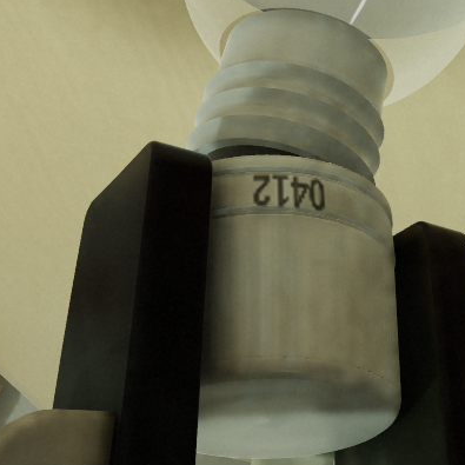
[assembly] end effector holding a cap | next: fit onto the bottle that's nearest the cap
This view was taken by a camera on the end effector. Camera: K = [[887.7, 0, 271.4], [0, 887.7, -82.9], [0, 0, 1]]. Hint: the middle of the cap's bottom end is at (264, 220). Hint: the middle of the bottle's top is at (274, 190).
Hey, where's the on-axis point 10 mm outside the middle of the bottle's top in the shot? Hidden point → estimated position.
(256, 260)
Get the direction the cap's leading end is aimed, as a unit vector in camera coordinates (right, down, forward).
[-0.02, -0.69, 0.72]
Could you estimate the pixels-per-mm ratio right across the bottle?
7.4
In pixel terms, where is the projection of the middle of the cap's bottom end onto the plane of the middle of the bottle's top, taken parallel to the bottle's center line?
(275, 178)
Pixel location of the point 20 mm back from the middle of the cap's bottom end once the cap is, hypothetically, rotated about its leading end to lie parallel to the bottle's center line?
(223, 384)
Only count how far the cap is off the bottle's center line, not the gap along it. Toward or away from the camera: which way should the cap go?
Away from the camera
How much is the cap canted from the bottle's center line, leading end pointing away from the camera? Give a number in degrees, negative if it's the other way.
3
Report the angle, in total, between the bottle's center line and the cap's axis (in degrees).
14 degrees
